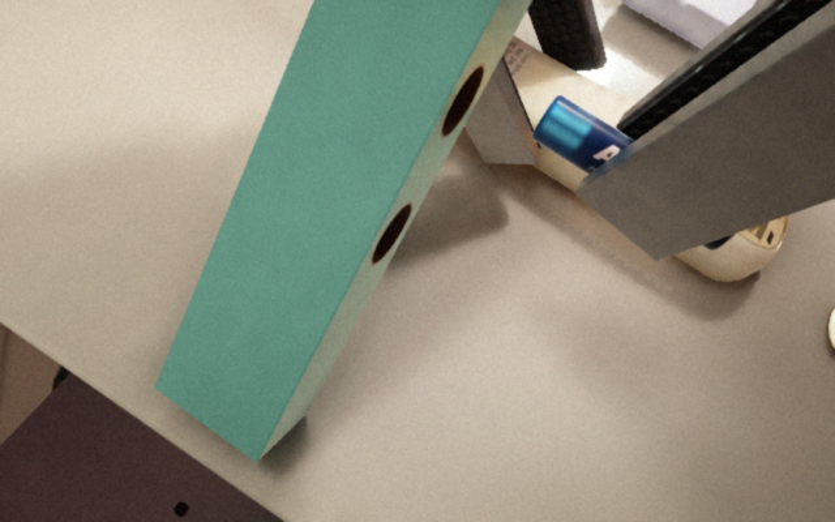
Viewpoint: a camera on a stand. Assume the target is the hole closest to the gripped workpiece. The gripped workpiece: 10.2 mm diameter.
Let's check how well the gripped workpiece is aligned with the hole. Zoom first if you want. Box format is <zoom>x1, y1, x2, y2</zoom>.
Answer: <zoom>410, 0, 700, 290</zoom>
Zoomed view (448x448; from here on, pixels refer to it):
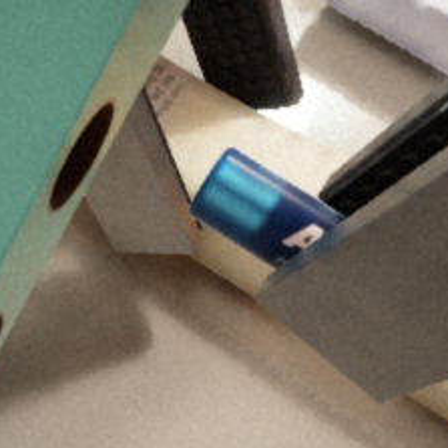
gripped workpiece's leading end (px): (206, 178)
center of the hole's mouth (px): (82, 157)
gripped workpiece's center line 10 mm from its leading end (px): (270, 218)
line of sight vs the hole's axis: 78 degrees
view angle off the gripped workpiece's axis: 87 degrees
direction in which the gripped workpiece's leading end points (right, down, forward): [-0.83, -0.55, 0.10]

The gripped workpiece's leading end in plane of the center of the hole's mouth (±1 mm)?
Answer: no
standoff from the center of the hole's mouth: 15.8 mm
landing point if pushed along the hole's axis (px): (106, 121)

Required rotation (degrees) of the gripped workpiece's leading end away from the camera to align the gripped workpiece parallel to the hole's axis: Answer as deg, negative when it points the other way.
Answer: 2
